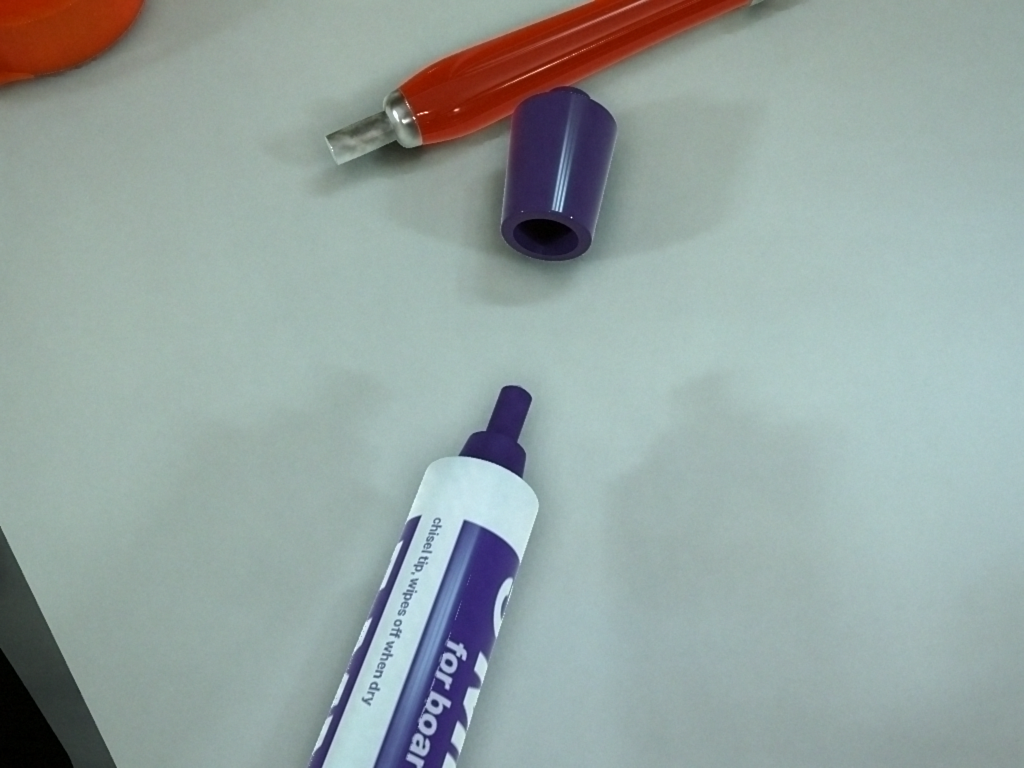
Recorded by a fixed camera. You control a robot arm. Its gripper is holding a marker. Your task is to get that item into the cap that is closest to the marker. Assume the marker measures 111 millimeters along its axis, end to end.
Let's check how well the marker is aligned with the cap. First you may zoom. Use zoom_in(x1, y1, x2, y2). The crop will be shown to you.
zoom_in(260, 0, 840, 580)
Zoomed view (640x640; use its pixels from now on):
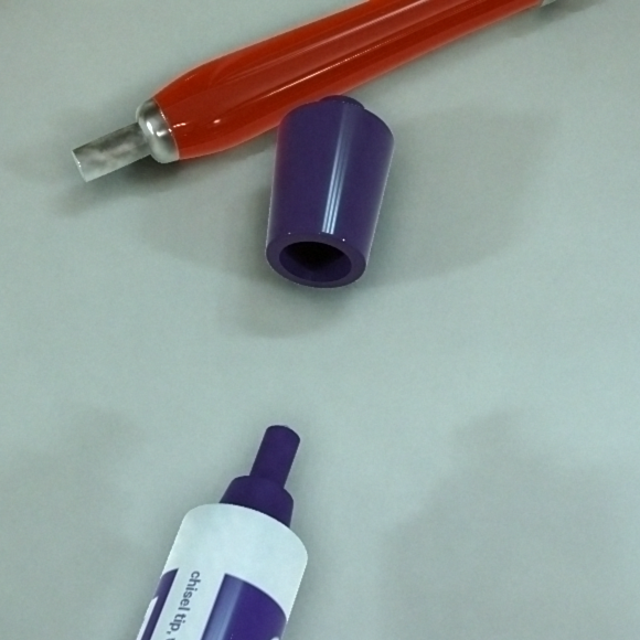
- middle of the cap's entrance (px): (315, 262)
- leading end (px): (286, 425)
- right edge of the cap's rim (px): (351, 268)
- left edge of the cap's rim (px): (278, 256)
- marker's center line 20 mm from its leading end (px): (243, 546)
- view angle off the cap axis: 58°
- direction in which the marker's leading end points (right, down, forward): [0.29, -0.78, 0.56]
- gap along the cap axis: 31.4 mm
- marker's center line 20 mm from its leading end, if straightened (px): (263, 561)
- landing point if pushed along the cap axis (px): (319, 235)
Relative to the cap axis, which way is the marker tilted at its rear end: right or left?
left
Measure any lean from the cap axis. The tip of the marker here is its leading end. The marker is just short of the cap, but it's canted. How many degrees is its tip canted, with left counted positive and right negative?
-8°
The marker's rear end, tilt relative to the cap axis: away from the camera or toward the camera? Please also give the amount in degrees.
9° toward
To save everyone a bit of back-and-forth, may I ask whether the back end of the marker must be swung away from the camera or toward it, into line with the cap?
Away
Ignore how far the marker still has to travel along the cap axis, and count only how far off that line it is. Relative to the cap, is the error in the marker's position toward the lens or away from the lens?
Toward the lens
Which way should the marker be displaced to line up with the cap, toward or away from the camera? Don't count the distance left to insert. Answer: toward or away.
away
